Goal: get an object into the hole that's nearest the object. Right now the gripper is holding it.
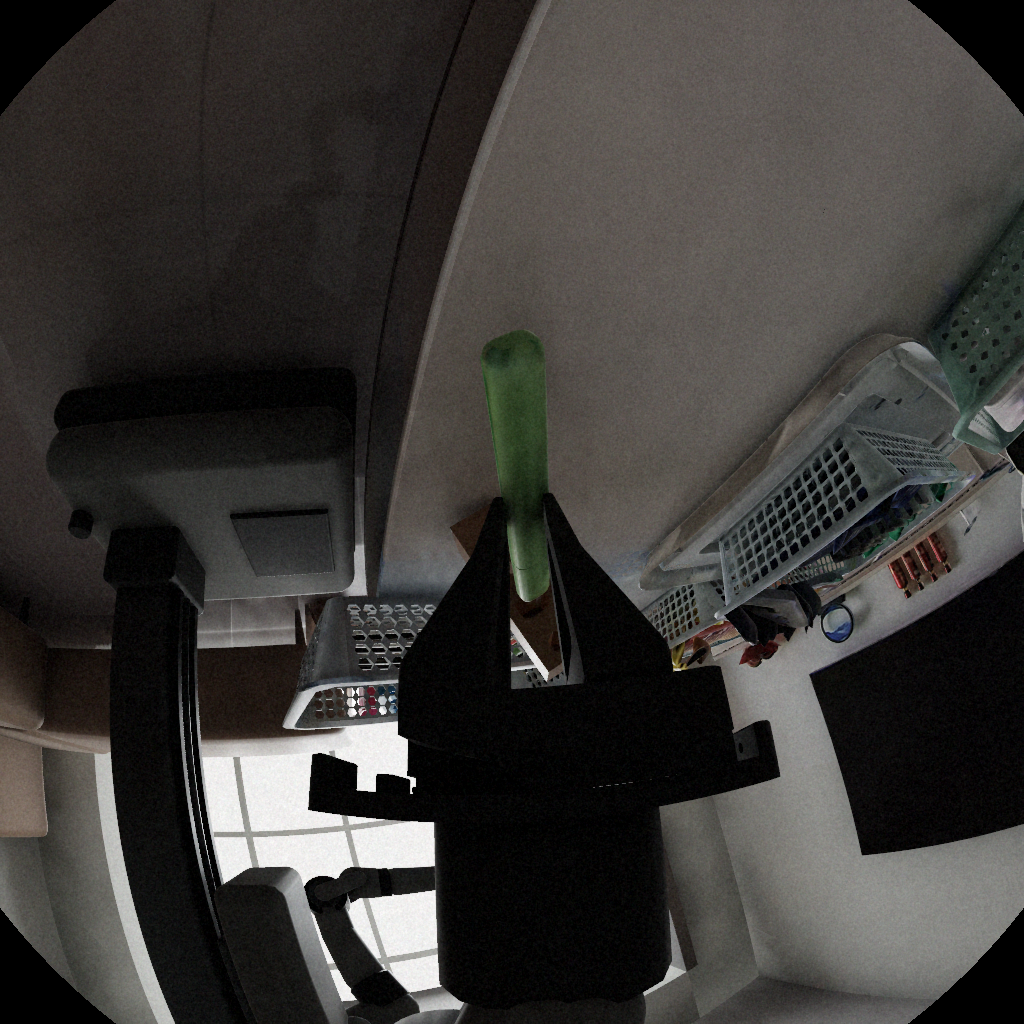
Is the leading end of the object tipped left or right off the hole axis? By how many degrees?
right, 1°

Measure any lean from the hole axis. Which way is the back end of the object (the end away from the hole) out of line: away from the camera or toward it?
Away from the camera

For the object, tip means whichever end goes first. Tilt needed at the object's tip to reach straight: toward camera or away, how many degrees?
Away, 5°
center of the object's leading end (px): (533, 591)
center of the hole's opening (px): (533, 603)
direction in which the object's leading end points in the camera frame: [0.07, 0.57, 0.82]
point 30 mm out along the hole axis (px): (532, 584)
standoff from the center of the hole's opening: 19.7 mm
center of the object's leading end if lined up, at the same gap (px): (532, 591)
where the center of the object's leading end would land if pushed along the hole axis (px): (533, 603)
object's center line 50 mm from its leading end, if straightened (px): (532, 549)
